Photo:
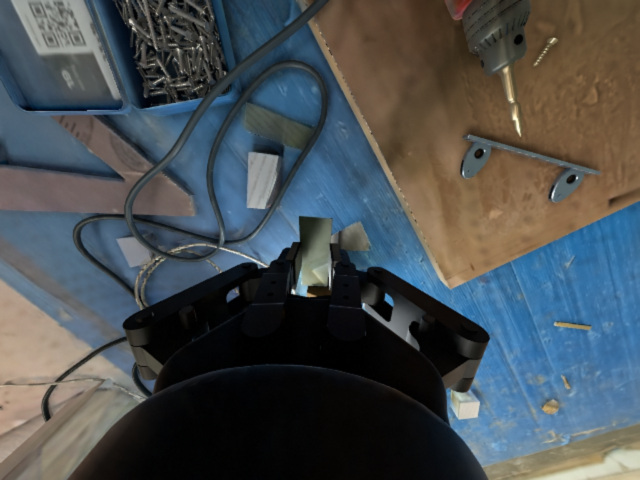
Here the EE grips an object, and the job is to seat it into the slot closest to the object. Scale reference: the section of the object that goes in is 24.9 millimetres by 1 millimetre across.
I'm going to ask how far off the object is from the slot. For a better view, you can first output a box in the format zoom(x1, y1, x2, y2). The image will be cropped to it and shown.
zoom(250, 200, 360, 310)
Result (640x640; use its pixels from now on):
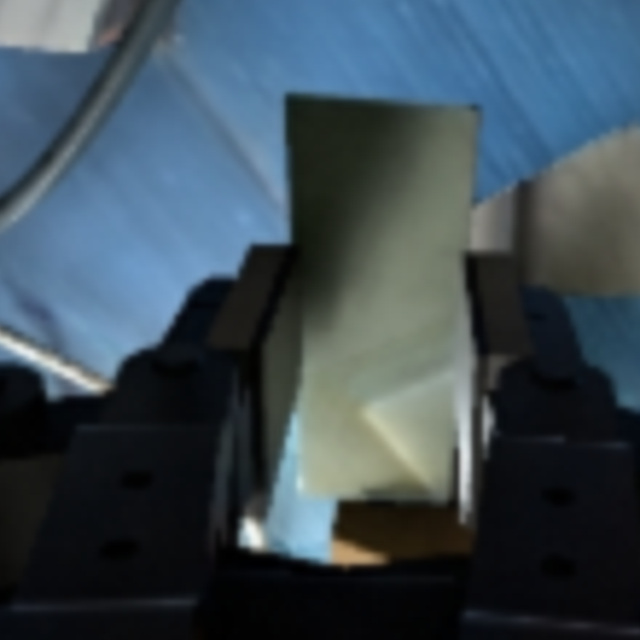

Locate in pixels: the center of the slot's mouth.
(443,504)

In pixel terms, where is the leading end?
(374,500)

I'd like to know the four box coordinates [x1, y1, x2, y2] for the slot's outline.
[365, 497, 522, 510]

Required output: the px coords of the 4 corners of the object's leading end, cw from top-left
(301,493), (447,503), (447,507), (300,497)

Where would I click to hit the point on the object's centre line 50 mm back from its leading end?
(380,234)

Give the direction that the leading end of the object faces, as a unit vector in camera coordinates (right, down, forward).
[-0.03, 0.85, 0.52]

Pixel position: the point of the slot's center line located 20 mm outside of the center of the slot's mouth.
(448,394)

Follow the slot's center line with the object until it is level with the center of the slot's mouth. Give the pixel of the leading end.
(374,512)

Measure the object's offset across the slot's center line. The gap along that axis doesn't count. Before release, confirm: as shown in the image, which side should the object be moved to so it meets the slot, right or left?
Right

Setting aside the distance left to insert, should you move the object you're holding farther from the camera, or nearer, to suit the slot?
Farther

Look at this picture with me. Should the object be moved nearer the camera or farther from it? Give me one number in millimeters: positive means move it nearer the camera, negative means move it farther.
-3.1 mm

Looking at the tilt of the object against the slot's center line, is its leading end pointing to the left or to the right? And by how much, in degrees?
left, 1 degree

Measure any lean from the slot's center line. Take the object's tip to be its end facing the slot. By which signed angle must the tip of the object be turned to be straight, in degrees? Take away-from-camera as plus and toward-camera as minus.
-12°

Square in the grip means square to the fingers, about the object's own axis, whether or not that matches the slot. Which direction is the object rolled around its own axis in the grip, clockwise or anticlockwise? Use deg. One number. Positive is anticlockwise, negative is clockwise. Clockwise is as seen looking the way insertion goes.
-2

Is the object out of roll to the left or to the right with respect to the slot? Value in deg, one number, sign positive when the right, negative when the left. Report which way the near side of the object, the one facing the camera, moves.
-1
